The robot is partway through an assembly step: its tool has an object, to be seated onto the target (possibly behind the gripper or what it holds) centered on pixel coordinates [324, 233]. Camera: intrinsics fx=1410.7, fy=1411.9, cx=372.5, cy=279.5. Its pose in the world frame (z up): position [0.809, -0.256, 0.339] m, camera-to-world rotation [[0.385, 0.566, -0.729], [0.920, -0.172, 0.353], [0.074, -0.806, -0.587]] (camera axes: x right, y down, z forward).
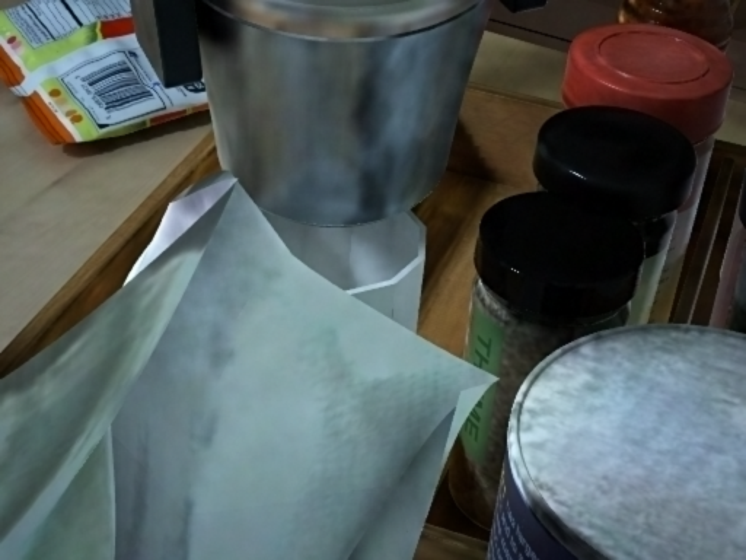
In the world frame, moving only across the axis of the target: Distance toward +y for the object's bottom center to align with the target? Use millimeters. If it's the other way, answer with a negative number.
-6
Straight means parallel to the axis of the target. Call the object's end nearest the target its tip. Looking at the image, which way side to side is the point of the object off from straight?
Right
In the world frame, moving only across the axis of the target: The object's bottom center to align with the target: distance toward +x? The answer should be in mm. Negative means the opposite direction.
14
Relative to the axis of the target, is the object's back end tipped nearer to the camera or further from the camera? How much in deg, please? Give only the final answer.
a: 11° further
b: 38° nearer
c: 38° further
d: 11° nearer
d
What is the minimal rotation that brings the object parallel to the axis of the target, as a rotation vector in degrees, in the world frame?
[-6, -10, 0]
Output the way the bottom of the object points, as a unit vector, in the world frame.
[-0.17, 0.10, -0.98]
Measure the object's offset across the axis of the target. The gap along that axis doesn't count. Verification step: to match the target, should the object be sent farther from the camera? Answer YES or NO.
NO
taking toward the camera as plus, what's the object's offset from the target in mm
-15 mm
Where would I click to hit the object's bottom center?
(333, 147)
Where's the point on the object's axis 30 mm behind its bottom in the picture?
(336, 31)
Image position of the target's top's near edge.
(320, 295)
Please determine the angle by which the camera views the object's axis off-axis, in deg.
48°
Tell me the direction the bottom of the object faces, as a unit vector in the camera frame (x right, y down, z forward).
[-0.04, 0.68, 0.73]
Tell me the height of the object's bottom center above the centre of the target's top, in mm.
12 mm
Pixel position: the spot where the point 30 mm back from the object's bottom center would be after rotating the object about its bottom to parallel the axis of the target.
(342, 16)
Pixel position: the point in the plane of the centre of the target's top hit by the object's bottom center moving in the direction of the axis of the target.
(330, 193)
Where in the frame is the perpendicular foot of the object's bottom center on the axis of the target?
(328, 185)
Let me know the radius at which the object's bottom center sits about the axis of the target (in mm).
15 mm
